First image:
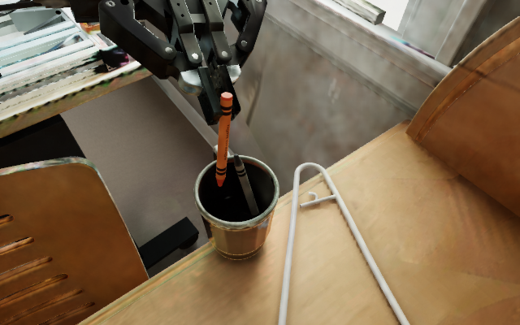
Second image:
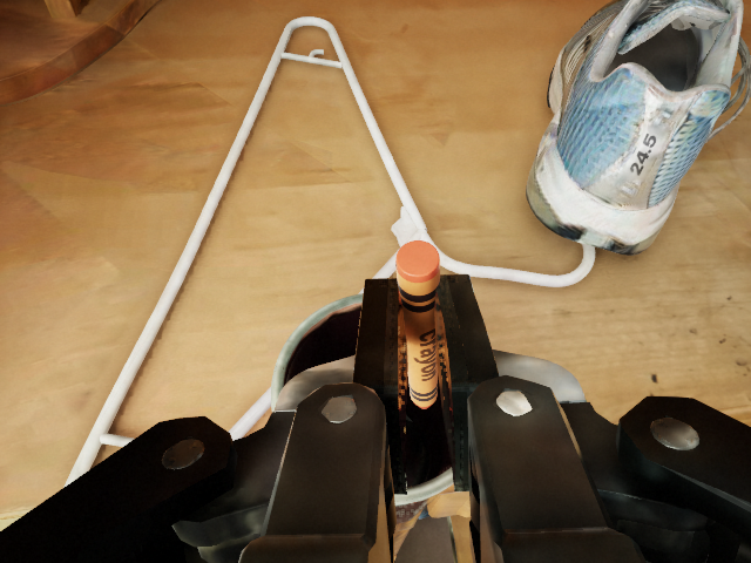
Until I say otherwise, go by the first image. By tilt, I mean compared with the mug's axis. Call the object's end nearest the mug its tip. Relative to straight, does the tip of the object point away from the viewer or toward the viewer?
toward
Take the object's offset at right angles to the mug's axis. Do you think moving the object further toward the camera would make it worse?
No
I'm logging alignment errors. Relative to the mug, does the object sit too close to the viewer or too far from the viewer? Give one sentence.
It sits too far from the viewer.
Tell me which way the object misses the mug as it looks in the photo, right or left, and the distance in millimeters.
Left, 14 millimeters
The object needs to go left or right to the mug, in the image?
Right
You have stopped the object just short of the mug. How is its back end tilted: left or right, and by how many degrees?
Right, 7°
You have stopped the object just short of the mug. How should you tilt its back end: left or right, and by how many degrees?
Left, 7°
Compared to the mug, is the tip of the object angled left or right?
Left.
